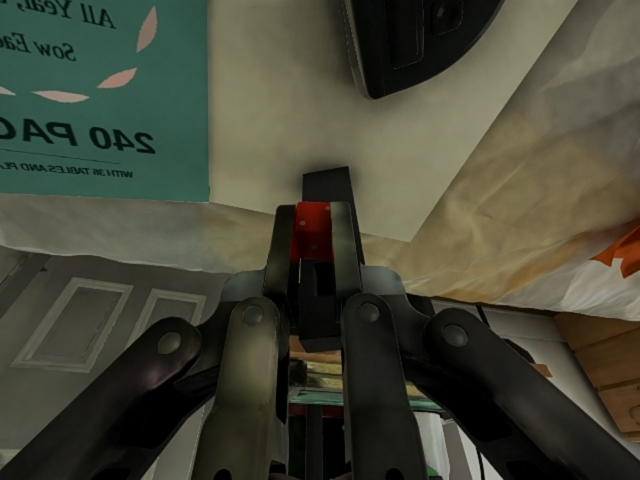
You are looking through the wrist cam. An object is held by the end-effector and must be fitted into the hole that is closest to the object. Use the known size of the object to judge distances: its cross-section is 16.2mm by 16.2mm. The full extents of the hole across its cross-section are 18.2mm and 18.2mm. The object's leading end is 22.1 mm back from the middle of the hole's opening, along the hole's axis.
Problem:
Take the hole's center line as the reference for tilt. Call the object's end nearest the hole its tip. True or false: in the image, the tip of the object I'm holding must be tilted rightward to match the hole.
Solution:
True

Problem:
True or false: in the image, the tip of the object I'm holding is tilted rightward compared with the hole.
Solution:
False

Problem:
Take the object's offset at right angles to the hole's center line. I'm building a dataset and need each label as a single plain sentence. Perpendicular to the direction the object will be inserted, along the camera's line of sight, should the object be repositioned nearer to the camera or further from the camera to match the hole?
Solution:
It should be repositioned nearer to the camera.

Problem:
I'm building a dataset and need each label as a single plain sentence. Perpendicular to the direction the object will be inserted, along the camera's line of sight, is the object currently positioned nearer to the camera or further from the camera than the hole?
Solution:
It is positioned further from the camera.

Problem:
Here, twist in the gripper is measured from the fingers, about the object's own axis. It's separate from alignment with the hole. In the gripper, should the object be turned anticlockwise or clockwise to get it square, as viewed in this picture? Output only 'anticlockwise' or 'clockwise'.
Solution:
anticlockwise

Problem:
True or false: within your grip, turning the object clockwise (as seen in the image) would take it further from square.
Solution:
True

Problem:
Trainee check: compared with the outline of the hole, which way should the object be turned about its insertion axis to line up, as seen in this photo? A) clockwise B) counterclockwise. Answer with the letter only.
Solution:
B

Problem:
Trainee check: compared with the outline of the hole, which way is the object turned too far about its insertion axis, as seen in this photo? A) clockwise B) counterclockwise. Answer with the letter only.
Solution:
A

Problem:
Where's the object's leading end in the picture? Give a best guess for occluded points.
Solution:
(317, 244)

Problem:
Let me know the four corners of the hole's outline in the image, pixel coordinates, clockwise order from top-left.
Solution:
(313, 263), (350, 258), (354, 291), (313, 296)

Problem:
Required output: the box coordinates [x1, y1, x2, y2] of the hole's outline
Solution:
[313, 258, 354, 296]

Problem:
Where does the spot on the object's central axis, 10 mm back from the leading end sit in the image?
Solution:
(316, 227)

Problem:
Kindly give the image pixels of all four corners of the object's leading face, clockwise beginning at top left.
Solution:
(301, 229), (338, 231), (335, 261), (294, 259)

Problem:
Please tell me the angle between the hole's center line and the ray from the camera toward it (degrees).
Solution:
34

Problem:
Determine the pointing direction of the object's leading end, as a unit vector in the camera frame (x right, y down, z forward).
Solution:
[0.04, 0.67, 0.74]

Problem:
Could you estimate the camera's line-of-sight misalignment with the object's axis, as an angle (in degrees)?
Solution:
41

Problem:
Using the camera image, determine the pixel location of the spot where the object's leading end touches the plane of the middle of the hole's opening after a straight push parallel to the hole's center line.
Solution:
(326, 275)
